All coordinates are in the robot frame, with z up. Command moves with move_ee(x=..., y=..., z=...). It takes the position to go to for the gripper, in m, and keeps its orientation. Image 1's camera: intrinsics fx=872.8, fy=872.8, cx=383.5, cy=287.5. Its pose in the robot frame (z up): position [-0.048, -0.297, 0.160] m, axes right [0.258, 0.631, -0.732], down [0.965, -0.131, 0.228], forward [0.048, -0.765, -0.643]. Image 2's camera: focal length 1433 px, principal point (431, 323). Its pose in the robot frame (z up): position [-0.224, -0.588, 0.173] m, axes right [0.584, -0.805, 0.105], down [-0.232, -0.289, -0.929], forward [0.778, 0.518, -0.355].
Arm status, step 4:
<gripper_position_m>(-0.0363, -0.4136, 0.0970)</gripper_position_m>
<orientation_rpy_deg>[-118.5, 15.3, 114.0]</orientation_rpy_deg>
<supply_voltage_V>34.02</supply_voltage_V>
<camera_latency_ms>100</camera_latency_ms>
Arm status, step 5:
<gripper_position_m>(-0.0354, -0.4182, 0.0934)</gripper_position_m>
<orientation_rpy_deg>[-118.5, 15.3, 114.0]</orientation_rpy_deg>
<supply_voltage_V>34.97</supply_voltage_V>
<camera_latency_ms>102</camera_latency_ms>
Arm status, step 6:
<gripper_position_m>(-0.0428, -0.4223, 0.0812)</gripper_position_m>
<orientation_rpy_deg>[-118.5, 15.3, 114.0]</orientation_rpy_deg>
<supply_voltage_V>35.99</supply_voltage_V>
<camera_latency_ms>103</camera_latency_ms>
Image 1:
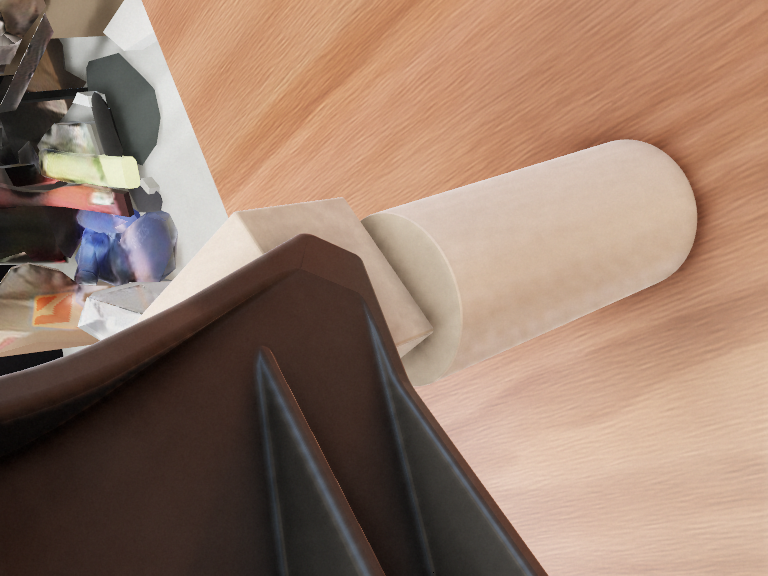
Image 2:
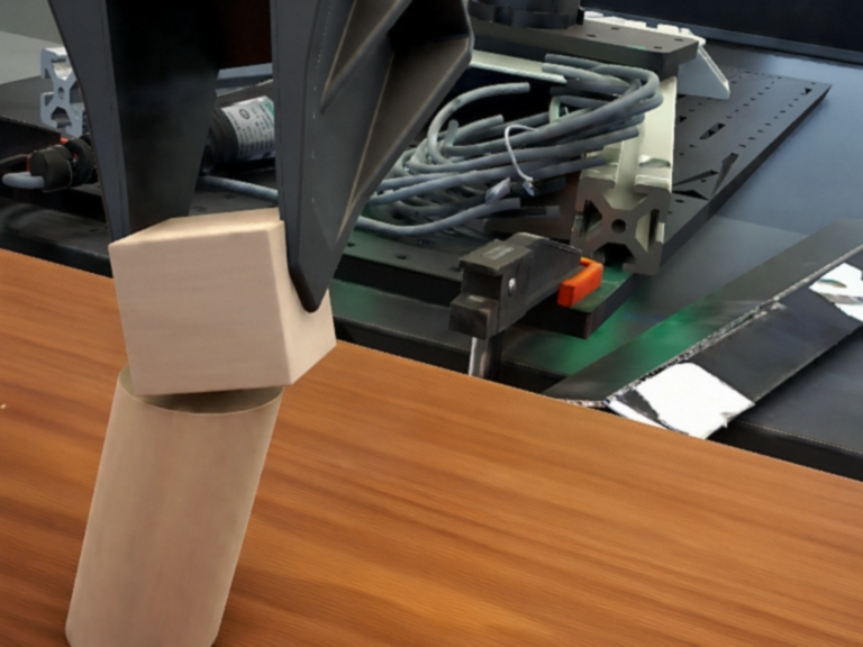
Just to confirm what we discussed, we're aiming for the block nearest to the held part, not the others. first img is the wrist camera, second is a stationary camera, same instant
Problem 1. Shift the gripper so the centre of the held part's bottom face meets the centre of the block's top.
move_ee(x=-0.0419, y=-0.4120, z=0.0761)
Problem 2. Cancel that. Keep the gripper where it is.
move_ee(x=-0.0428, y=-0.4223, z=0.0812)
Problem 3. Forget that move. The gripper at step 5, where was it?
(-0.0354, -0.4182, 0.0934)
